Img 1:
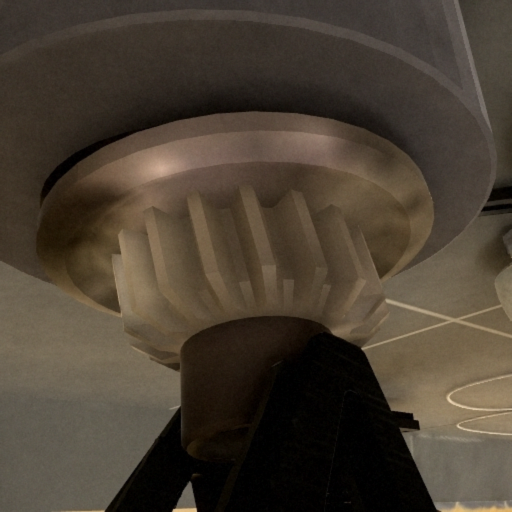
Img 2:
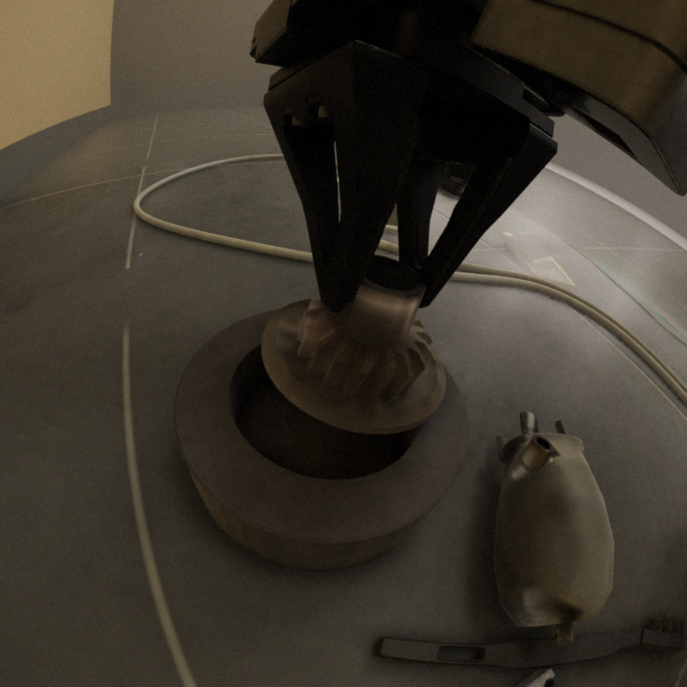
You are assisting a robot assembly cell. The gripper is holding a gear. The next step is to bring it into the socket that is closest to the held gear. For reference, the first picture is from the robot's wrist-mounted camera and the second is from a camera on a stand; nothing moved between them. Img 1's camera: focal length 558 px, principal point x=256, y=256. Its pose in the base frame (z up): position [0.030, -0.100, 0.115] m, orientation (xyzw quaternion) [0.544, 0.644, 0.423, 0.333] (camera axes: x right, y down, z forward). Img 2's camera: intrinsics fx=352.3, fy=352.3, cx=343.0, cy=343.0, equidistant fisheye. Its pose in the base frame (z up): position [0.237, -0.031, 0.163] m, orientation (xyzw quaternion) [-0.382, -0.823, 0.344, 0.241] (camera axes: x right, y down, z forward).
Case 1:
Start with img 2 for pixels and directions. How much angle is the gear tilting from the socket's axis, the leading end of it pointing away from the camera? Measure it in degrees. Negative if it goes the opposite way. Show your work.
If it were straight, the gear would be seen about 47° from end-on
It's seen about 50° from end-on
Its back end leans 50 - 47 = 3° farther from the camera, so its leading end points closer to the camera
So: -3

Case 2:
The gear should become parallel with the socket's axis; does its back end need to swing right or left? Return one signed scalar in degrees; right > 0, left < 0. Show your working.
Leading end at x=353, y=361
30 mm back along its center line: x=373, y=304
If it were straight, that would be at x=365, y=304
The difference has a component of 7.7 px right
At about 2.61 px/mm, that's 7.7 / 2.61 = 3.0 mm
Its back end leans asin(3.0 / 30) = 6° that way, so its leading end points left
So: -6

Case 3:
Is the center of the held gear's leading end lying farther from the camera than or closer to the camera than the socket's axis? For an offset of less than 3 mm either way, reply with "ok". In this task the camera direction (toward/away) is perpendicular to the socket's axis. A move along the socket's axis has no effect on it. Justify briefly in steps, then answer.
Img 2: leading end at x=353, y=361, socket at x=325, y=393
Img 1: leading end at x=237, y=232, socket at x=219, y=225
Let g be the gap along the axis, d the offset away from img 2's camera, and s the offset to the right in img 2
s ≈ 9.3 mm
In img 2 it looks 15.5 mm out along the axis: 0.66 g + 0.75 d - 0.04 s = 15.5
In img 1 it looks 1.7 mm out along the axis: 0.88 g - 0.44 d - 0.18 s = 1.7
Solving: g = 10.0 mm, d = 12.4 mm
So: farther
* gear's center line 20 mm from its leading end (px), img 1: x=247, y=316
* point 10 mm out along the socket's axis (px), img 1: x=219, y=261
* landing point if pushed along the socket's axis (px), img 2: x=350, y=376
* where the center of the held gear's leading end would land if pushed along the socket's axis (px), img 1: x=237, y=194

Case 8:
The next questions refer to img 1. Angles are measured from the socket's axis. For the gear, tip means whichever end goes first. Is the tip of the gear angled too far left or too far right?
Too far left
